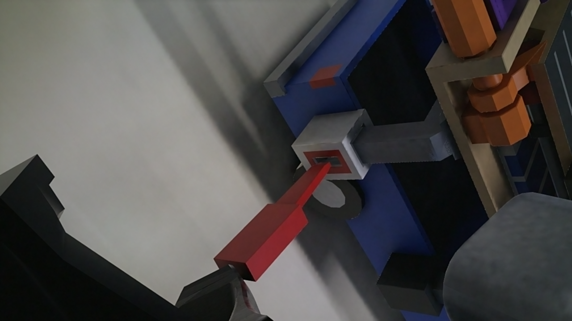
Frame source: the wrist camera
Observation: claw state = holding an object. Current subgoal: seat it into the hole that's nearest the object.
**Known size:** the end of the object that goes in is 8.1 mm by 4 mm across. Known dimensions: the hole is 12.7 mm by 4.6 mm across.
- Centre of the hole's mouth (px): [327, 162]
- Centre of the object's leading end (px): [325, 163]
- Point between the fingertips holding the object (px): [219, 287]
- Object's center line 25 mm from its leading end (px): [295, 195]
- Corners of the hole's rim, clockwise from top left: [313, 158], [336, 157], [341, 166], [318, 166]
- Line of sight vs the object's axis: 48°
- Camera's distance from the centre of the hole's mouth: 24.3 cm
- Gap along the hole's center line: 1.3 mm
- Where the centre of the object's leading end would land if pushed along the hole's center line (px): [326, 161]
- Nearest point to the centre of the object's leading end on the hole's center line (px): [325, 164]

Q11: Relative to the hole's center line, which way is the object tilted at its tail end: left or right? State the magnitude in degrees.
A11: 6° left

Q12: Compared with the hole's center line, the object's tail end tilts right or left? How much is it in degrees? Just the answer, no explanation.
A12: 6° left

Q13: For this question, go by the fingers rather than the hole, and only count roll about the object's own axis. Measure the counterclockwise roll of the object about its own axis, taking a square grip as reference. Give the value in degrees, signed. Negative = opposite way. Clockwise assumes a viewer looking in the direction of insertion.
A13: -3

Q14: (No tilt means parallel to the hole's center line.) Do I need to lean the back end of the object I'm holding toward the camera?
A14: No.

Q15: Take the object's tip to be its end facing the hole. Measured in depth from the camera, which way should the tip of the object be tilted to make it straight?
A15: Toward the camera

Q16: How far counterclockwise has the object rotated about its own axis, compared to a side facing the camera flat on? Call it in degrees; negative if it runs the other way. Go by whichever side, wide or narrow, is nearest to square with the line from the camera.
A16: -33

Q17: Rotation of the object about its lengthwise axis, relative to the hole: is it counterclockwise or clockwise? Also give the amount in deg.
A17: 0°
